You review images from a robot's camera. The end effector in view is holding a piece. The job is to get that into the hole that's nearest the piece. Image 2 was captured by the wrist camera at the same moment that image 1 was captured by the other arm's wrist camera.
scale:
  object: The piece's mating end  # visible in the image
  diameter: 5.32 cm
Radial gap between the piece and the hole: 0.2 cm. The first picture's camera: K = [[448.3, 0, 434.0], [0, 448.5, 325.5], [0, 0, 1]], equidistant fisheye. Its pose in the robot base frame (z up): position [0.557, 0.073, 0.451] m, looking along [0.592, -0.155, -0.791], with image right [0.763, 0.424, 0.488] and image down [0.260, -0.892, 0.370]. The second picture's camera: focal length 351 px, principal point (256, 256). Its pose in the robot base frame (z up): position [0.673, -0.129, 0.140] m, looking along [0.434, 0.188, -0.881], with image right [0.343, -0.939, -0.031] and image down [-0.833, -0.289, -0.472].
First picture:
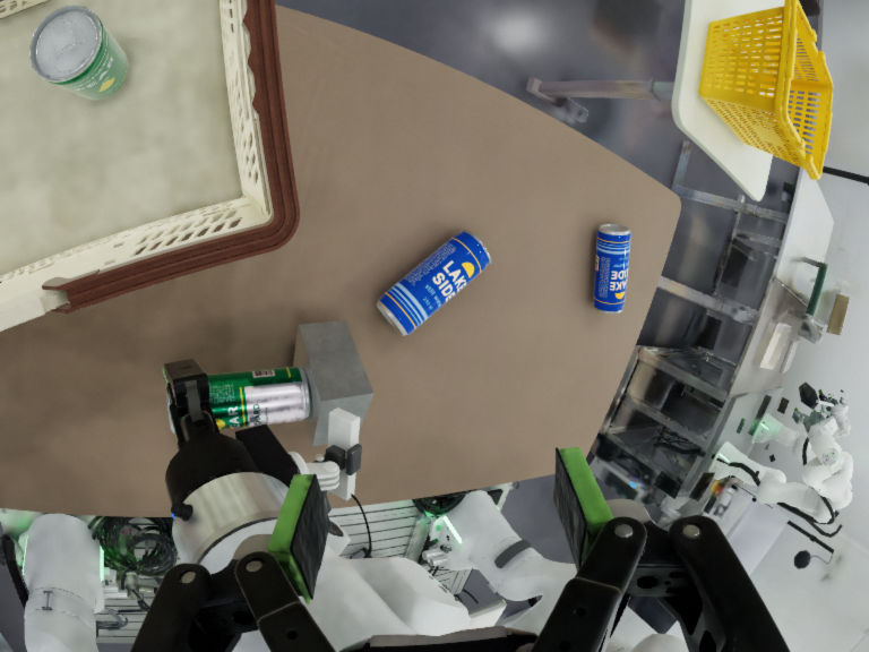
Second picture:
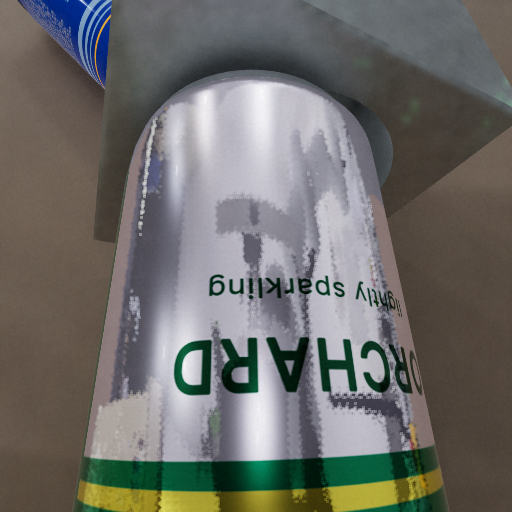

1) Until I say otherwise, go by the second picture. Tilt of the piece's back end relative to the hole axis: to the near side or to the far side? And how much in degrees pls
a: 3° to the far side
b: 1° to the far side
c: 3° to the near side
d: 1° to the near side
a

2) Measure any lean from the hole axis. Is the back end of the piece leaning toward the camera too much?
No
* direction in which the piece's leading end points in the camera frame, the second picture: [-0.03, -0.91, 0.42]
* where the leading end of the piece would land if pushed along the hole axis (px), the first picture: (308, 392)
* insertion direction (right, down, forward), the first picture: [0.87, -0.09, 0.49]
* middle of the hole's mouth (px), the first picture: (305, 393)
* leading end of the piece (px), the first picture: (304, 392)
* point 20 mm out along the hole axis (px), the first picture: (286, 396)

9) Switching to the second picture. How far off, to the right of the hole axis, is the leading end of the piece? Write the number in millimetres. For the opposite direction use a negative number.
-8

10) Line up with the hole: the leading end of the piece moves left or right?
right
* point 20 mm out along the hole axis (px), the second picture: (289, 243)
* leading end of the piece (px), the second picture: (250, 158)
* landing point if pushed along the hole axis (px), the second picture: (250, 147)
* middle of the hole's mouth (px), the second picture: (283, 180)
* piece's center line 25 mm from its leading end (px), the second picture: (253, 253)
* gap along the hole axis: 4 mm
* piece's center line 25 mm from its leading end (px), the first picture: (280, 395)

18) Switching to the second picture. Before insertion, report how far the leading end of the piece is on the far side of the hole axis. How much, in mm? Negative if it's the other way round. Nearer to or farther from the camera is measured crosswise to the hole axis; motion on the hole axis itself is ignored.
-13

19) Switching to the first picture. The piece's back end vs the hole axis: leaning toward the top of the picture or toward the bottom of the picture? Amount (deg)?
2° up

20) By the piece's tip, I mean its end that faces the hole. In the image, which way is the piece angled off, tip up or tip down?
Tip down

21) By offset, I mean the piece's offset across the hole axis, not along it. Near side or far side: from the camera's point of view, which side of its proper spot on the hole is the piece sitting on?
Near side

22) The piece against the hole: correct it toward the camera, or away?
away
